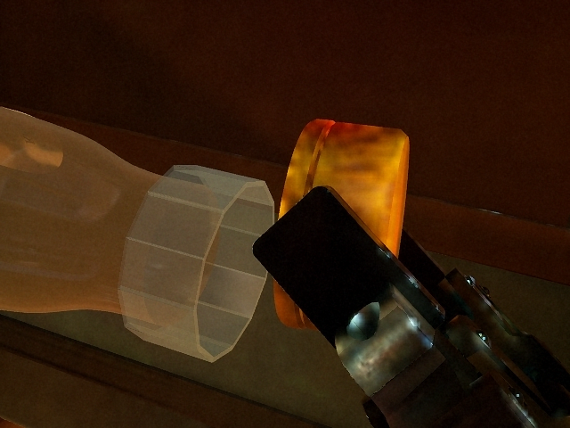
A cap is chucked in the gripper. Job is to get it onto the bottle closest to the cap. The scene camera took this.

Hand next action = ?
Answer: Tilt the cap's back end 6° toward the bottom of the picture and 5° toward the viewer, pivoting on its leading end. Shift the cap 15.8 mm toward the bottom of the picture. Then guide it straight on.

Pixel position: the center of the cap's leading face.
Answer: (301, 222)

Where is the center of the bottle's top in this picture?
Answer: (239, 270)

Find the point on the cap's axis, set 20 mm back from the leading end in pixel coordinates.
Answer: (380, 233)

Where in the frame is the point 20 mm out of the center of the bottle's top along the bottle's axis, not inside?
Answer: (312, 290)

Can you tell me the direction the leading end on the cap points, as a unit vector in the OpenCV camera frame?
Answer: [-0.97, -0.13, 0.22]

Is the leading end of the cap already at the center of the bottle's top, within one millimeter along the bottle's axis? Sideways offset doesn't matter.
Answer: no

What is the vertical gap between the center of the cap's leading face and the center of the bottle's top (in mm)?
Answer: 12.5 mm

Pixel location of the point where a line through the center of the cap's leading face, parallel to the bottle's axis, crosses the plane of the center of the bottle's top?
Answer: (256, 211)

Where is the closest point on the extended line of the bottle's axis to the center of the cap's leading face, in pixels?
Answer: (284, 283)
